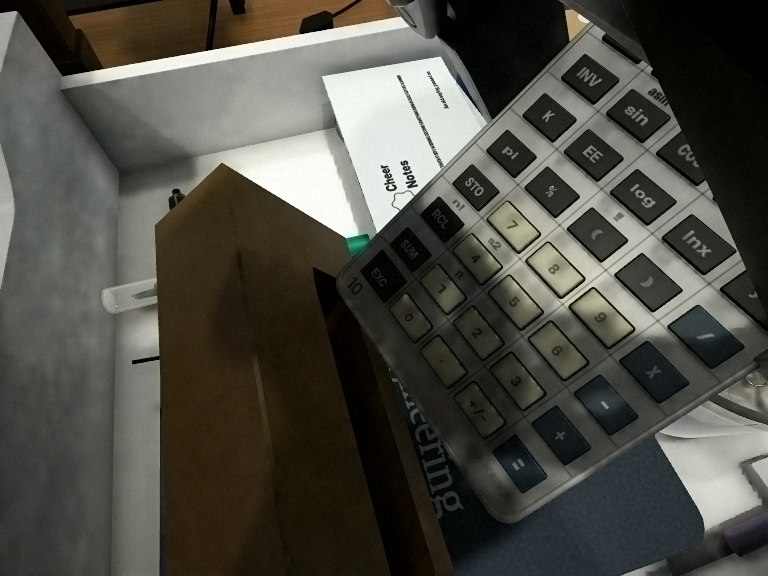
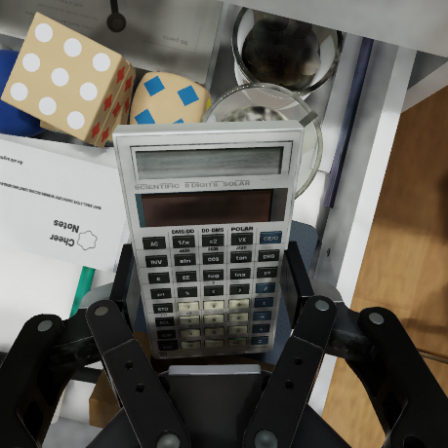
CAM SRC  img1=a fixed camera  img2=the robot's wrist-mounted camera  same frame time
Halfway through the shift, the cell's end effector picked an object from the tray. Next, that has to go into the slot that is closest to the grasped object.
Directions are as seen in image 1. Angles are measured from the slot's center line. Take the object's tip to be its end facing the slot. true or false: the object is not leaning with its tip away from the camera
true
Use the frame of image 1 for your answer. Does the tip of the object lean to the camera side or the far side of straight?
It leans to the camera side, by 2.2°.
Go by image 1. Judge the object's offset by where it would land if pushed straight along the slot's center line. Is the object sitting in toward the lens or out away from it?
out
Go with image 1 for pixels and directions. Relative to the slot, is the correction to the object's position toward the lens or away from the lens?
Toward the lens
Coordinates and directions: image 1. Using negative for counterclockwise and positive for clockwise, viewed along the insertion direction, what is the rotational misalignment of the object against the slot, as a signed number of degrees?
-12.3°
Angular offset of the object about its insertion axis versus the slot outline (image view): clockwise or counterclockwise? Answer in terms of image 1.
counterclockwise
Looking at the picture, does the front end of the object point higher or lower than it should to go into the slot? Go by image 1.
lower
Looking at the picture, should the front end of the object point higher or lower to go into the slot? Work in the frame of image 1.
higher
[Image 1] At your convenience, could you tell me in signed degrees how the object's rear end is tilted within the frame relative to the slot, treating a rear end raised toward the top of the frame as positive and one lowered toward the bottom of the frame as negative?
+11.4°
